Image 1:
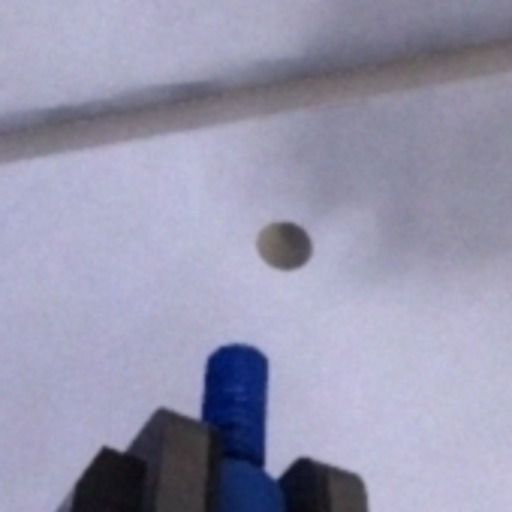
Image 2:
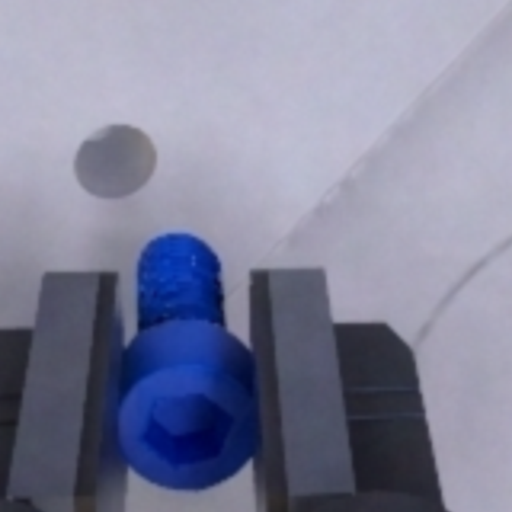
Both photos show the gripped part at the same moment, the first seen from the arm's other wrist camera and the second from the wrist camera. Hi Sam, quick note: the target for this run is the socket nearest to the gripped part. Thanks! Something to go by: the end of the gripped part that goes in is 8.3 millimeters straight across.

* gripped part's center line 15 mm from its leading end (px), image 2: [184, 348]
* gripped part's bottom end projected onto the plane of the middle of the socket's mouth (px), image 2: [125, 141]
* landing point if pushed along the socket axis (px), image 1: [270, 253]
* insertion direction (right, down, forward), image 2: [-0.22, -0.38, 0.90]
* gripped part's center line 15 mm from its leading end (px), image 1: [230, 457]
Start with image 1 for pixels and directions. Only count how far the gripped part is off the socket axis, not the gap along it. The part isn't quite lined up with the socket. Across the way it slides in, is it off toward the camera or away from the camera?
away
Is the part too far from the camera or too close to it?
Too far from the camera, by 2.1 mm.
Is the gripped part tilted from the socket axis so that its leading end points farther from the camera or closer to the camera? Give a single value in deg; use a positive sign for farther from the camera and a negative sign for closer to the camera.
-5.5
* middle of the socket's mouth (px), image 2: [116, 162]
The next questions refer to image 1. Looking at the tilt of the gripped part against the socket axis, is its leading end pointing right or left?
left
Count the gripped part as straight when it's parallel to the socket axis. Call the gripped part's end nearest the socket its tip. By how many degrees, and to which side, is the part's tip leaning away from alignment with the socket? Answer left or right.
9.3 degrees, left
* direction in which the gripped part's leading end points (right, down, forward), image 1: [0.02, -0.52, 0.86]
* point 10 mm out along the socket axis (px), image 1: [274, 281]
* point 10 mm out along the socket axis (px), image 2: [133, 207]
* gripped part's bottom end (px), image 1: [237, 362]
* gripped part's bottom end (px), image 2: [178, 268]
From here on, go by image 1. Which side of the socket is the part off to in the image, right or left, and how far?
Left, 1.8 mm
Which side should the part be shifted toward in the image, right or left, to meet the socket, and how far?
Right, 1.8 mm
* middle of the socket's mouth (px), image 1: [284, 246]
